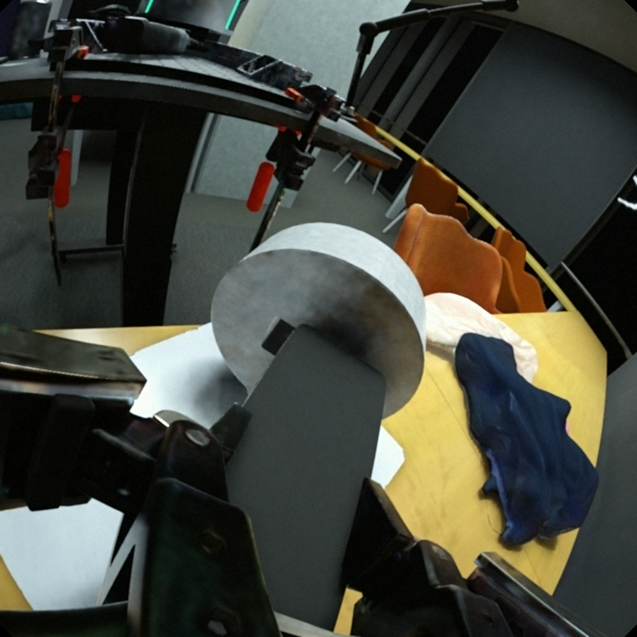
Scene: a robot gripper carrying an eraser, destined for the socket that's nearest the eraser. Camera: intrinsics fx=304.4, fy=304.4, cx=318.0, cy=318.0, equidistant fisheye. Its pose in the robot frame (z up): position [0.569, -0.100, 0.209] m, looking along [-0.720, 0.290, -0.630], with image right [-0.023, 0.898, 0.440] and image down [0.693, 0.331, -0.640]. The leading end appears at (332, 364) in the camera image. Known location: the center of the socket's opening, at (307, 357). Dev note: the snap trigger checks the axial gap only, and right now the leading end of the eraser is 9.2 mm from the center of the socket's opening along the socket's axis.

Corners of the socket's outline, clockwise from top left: (275, 314), (361, 369), (335, 393), (258, 345)
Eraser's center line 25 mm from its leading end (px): (319, 397)
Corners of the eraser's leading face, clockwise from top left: (306, 321), (384, 373), (355, 401), (283, 355)
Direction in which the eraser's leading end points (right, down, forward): [0.27, -0.47, 0.84]
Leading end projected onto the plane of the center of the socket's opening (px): (337, 352)
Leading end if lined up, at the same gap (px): (301, 368)
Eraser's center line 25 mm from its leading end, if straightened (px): (317, 401)

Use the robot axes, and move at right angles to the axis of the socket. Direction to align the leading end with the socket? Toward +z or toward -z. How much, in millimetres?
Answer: 15.1 mm -z

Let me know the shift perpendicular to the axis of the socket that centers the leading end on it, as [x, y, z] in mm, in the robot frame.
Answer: [-3.6, -10.7, -15.1]

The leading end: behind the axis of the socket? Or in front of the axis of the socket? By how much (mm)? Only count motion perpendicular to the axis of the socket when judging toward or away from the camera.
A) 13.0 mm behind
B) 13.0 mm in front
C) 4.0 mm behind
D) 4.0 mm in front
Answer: B

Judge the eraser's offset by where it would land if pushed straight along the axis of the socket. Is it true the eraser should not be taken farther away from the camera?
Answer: No

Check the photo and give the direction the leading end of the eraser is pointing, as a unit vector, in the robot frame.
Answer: [-0.94, 0.33, -0.12]

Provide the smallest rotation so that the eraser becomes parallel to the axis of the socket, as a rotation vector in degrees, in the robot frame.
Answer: [2, 6, 1]

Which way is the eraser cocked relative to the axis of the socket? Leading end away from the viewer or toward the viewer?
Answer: Away

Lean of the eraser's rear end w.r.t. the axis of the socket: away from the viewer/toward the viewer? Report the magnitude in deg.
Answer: 7 degrees toward

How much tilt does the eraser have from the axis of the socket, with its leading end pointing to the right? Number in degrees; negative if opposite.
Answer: 0
